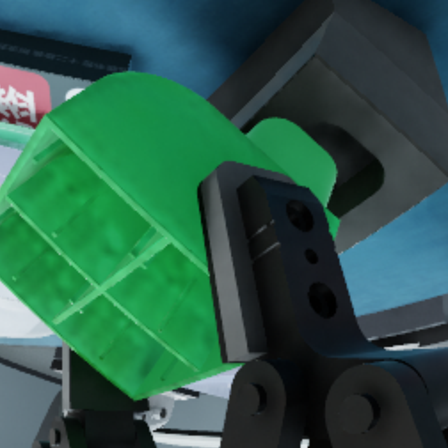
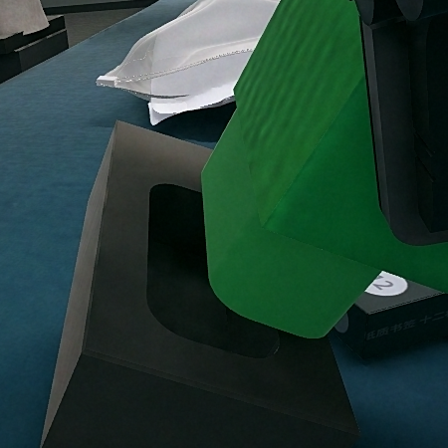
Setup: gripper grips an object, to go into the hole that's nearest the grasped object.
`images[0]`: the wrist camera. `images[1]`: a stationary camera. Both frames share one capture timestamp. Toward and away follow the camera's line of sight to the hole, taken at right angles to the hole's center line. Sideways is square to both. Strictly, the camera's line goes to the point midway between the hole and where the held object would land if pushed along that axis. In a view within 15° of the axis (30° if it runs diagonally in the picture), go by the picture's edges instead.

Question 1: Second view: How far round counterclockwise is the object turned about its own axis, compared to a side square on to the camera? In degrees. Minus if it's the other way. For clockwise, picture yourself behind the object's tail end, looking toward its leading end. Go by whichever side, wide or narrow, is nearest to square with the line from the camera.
25

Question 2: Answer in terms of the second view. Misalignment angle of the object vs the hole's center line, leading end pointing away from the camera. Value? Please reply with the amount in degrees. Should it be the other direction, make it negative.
1

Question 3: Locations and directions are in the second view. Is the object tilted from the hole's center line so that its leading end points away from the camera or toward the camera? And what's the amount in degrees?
1 degree away

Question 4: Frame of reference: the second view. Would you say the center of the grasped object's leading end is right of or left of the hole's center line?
Right

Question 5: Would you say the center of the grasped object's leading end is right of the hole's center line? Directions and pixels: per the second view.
Yes

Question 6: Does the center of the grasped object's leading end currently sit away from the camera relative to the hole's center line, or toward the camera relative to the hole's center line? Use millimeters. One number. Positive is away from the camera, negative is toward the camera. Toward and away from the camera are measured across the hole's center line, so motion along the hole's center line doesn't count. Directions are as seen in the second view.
10

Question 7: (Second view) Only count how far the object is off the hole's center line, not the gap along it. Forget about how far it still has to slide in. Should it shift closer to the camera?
Yes

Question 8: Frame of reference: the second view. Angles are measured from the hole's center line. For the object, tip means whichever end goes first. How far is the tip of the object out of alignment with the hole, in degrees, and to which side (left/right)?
3 degrees, left

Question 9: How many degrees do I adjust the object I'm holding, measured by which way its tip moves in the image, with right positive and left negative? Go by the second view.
3°
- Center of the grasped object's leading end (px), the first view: (247, 195)
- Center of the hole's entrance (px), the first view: (291, 199)
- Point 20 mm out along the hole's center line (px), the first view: (272, 244)
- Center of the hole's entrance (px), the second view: (206, 256)
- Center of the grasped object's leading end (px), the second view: (257, 240)
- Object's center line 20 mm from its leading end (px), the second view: (301, 175)
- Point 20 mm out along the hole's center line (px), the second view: (242, 187)
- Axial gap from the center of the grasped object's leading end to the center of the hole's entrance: 5 mm
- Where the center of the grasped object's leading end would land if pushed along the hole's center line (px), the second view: (248, 255)
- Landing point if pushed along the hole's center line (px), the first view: (252, 186)

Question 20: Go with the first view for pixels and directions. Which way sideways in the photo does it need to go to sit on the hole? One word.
right

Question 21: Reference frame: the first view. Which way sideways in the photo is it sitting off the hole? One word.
left
